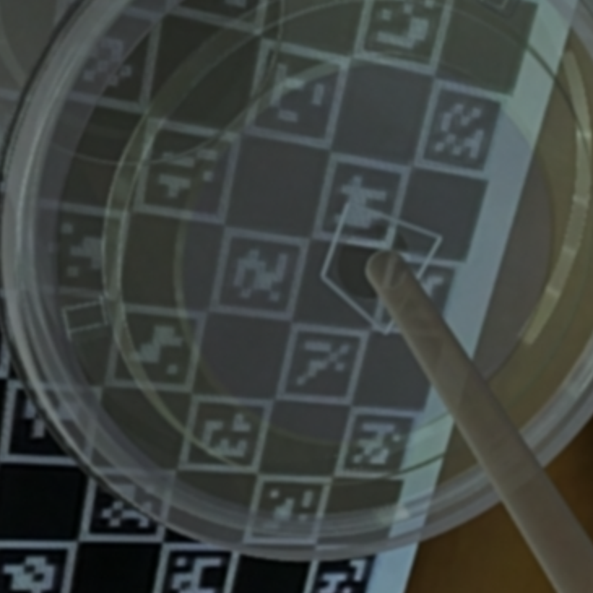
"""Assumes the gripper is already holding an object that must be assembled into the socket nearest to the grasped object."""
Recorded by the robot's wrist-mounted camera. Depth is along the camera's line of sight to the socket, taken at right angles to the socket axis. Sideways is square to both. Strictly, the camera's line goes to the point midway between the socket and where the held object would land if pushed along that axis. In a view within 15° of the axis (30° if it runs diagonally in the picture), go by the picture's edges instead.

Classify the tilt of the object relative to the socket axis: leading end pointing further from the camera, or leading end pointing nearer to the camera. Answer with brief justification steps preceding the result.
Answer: Leading end at (386,269)
50 mm back along its center line: (484,425)
If it were straight, that would be at (547,434)
The difference has a component of 47.1 px nearer to the camera
At about 6.48 px/mm, that's 47.1 / 6.48 = 7.3 mm
Its back end leans asin(7.3 / 50) = 8° that way, so its leading end points further from the camera
So: Further
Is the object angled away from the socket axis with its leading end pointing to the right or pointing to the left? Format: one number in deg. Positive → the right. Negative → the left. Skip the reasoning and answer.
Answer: 5
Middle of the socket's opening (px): (384,268)
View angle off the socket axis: 32 degrees
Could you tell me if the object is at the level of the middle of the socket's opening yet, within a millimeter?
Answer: Yes
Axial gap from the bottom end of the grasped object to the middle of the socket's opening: 0.7 mm
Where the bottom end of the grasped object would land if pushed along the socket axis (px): (384,267)
